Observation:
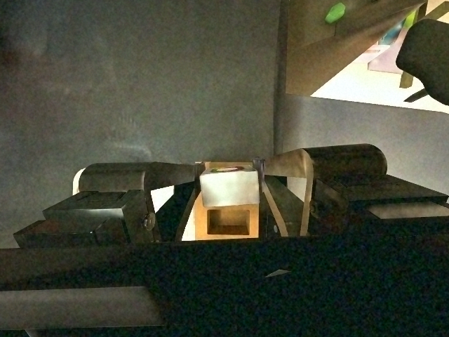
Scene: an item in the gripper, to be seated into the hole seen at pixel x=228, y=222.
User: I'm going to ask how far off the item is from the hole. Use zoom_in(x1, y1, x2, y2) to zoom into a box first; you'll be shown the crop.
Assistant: zoom_in(120, 80, 300, 260)
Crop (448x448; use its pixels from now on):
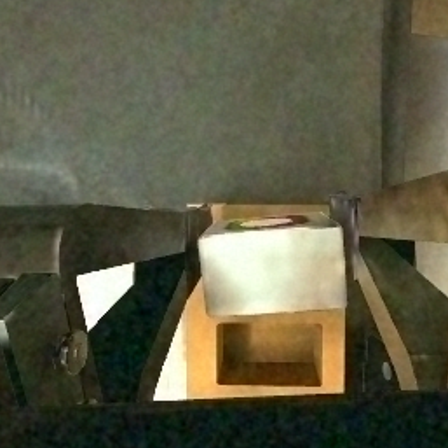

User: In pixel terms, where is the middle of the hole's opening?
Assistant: [269, 354]

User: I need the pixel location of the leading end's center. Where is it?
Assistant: [270, 245]

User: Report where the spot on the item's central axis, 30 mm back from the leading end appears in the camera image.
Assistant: [270, 267]

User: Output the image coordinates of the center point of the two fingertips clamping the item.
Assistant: [268, 215]

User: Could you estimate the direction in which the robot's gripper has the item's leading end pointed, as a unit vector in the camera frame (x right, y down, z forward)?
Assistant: [0.02, -0.13, 0.99]

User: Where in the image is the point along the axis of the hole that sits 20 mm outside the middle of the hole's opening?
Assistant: [270, 378]

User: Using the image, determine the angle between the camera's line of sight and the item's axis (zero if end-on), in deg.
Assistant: 11 degrees

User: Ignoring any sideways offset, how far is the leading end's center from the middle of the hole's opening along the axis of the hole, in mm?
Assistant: 9.6 mm

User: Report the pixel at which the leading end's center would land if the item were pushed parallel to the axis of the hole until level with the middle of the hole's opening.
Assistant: [269, 243]

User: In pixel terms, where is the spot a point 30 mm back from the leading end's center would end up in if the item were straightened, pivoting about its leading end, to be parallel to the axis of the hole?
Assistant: [272, 256]

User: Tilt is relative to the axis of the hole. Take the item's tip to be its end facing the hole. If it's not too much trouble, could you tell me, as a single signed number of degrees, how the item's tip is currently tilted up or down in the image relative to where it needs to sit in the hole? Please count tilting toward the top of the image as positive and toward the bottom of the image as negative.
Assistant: +6°

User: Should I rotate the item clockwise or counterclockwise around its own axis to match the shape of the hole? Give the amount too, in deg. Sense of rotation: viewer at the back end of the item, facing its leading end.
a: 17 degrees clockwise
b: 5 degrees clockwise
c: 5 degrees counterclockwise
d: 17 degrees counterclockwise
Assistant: b

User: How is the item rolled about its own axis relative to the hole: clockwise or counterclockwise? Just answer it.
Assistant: Counterclockwise

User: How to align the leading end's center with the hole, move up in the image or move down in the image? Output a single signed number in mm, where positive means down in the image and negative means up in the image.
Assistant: +42.4

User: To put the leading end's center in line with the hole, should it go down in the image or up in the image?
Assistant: Down

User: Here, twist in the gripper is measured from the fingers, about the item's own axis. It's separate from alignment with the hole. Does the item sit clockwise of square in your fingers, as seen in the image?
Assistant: No

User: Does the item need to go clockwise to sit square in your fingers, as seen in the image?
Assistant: Yes

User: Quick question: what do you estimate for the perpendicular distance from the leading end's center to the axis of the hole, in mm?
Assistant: 42.4 mm
